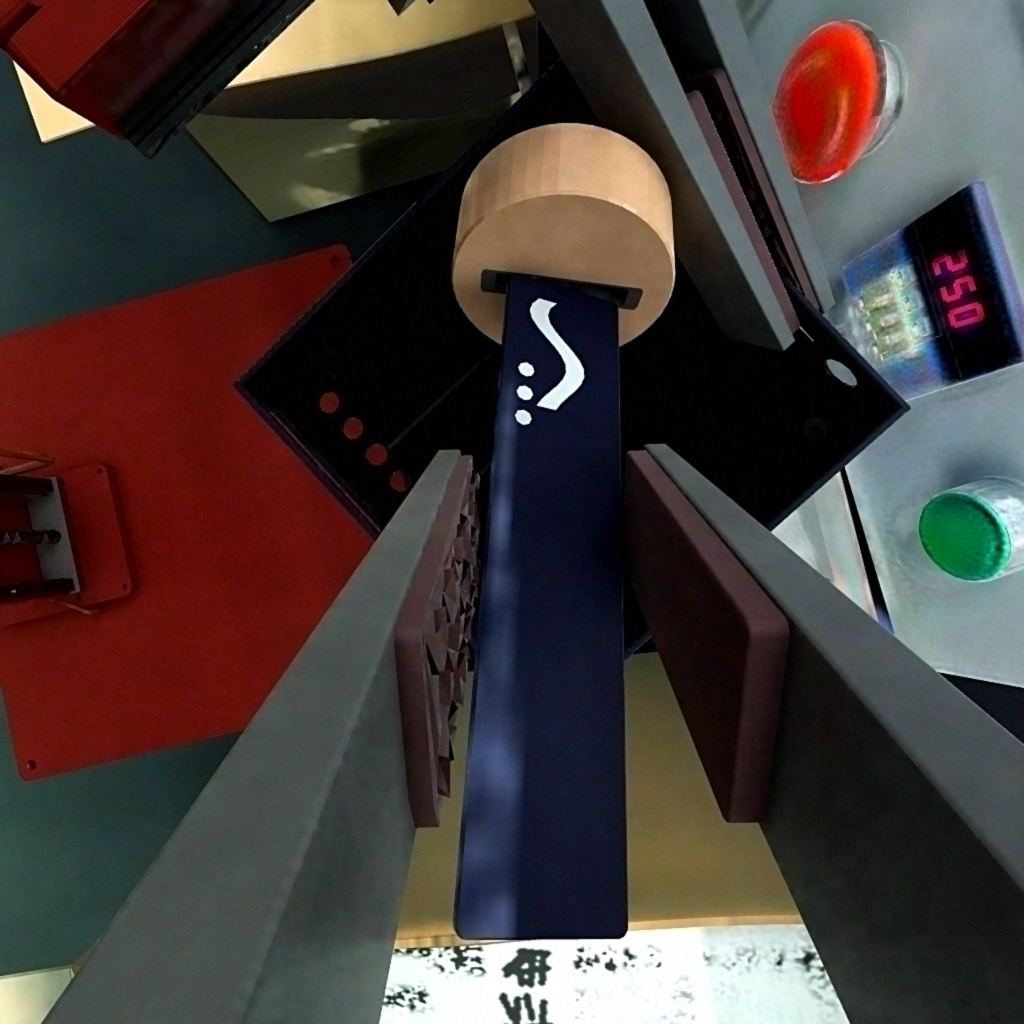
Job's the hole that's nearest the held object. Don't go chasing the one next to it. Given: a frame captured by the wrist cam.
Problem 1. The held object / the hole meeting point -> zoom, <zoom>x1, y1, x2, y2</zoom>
<zoom>340, 230, 830, 720</zoom>
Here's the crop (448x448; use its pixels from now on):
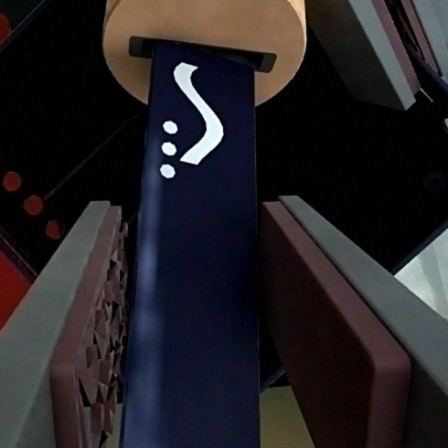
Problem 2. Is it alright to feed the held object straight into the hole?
No. Roll the held object 13 degrees counterclockwise, as seen from its tail end. Then guide it straight in.
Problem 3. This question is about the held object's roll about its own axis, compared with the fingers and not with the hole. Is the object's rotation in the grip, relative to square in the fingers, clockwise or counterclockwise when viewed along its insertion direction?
Clockwise
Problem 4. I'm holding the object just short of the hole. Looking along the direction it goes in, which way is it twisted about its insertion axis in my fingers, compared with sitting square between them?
Clockwise
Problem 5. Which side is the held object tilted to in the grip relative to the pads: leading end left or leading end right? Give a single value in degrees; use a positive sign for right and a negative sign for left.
4
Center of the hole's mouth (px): x=202, y=54
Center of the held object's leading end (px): x=204, y=54
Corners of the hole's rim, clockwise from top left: x=142, y=38, x=265, y=53, x=258, y=70, x=141, y=55
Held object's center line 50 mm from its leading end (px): x=198, y=268
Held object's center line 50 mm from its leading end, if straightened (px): x=195, y=269
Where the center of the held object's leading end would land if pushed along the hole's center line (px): x=204, y=53
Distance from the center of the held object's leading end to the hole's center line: 0.6 mm
